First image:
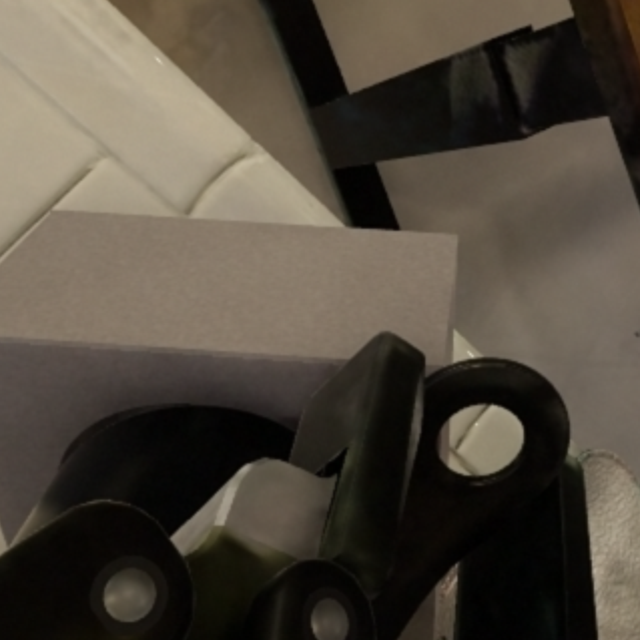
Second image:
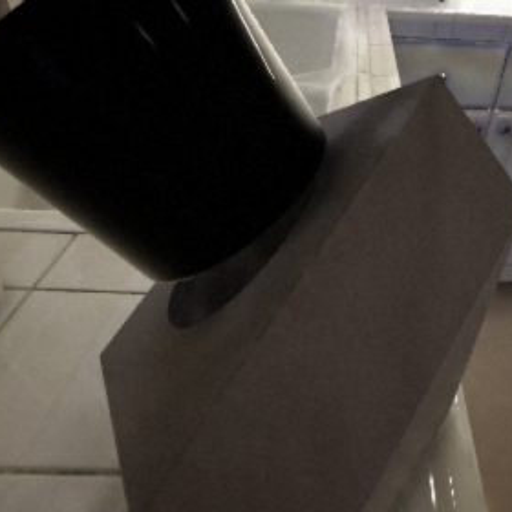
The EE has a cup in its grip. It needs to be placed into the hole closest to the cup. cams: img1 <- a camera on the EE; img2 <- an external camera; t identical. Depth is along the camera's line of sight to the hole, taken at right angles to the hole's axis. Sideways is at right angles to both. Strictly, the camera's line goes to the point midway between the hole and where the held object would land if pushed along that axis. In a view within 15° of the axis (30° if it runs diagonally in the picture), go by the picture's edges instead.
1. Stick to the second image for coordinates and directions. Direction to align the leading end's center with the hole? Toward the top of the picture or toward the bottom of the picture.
Down

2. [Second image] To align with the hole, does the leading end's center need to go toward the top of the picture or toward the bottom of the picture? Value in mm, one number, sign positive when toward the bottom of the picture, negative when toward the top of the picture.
+6.3

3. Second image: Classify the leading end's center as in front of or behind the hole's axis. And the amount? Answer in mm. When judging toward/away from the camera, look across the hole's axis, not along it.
1.5 mm in front

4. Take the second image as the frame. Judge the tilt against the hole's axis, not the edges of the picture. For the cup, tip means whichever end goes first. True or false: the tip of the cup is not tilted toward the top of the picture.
True

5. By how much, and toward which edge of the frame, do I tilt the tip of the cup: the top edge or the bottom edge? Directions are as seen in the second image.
9° toward the top edge

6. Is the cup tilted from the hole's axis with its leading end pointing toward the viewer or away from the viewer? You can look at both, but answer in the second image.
Away
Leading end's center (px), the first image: (207, 525)
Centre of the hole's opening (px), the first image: (209, 517)
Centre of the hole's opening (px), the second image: (241, 228)
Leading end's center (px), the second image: (238, 201)
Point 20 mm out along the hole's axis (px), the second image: (189, 189)
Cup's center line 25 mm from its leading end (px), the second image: (180, 137)
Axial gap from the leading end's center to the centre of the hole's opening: 6.7 mm
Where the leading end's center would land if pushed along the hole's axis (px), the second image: (254, 214)
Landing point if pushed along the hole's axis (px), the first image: (217, 501)

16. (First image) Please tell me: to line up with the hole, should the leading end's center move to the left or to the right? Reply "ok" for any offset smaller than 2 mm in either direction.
ok
